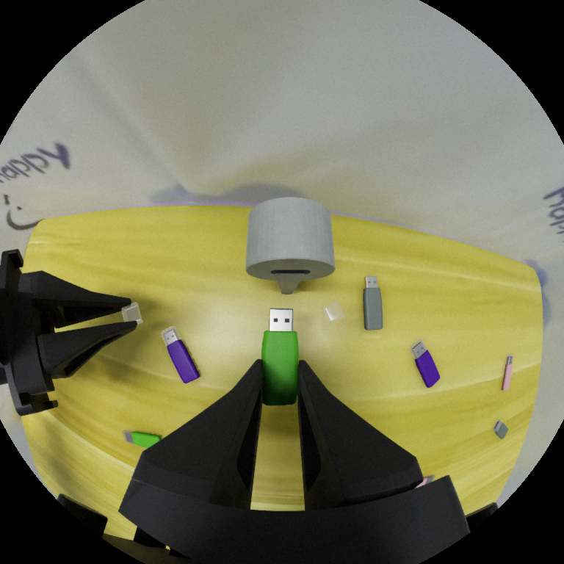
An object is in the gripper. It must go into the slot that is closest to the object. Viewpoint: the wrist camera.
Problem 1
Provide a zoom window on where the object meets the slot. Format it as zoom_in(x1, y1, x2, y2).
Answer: zoom_in(150, 230, 350, 430)
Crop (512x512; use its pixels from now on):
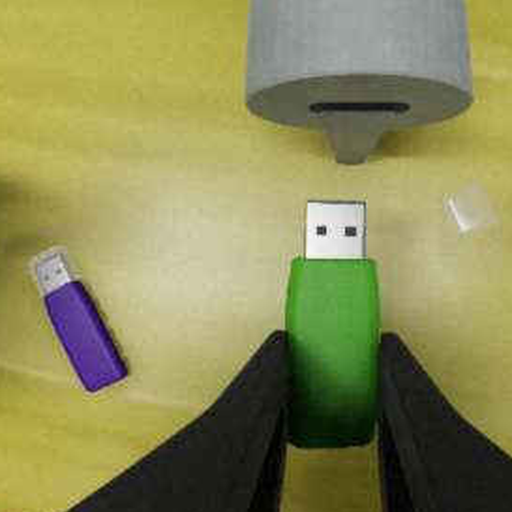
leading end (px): (335, 201)
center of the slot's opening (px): (359, 108)
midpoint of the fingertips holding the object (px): (334, 354)
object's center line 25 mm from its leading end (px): (332, 324)
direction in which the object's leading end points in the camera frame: [0.02, -0.98, 0.21]
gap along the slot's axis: 19.3 mm
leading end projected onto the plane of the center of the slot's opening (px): (334, 108)
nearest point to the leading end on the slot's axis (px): (360, 201)
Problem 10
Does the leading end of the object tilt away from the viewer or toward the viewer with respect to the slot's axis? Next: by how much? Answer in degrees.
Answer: 0 degrees
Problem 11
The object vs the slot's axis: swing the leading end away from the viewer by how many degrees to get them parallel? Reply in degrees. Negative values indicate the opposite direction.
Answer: 0
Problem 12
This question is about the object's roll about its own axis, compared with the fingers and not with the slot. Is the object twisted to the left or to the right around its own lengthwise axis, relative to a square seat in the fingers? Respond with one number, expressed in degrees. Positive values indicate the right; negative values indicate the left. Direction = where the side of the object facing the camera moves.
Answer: 8
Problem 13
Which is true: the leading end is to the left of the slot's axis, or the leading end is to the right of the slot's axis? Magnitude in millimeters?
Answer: 5.1 mm left
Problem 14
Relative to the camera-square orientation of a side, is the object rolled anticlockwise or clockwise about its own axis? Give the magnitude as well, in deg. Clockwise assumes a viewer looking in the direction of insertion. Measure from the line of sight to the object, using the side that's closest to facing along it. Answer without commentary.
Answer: 8 degrees clockwise
